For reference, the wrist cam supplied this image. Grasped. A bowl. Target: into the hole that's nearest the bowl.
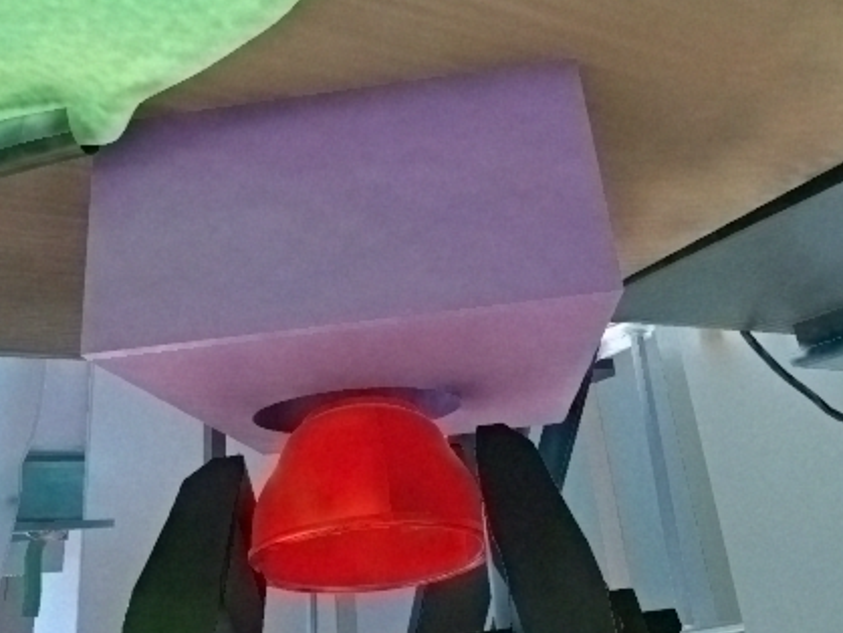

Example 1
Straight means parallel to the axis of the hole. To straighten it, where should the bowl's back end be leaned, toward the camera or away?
It should be leaned away from the camera.

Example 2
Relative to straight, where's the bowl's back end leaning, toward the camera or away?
It's leaning toward the camera.

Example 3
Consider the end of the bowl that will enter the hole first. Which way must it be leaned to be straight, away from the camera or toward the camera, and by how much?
Toward the camera, 12.8°

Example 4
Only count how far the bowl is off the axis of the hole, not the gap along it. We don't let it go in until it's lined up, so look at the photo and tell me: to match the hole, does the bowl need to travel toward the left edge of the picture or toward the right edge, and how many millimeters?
Toward the left edge, 1 mm

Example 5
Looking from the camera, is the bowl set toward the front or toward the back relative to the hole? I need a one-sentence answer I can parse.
It is set toward the front.

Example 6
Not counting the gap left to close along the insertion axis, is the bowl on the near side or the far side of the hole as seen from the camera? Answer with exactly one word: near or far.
near

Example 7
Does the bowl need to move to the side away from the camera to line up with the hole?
Yes
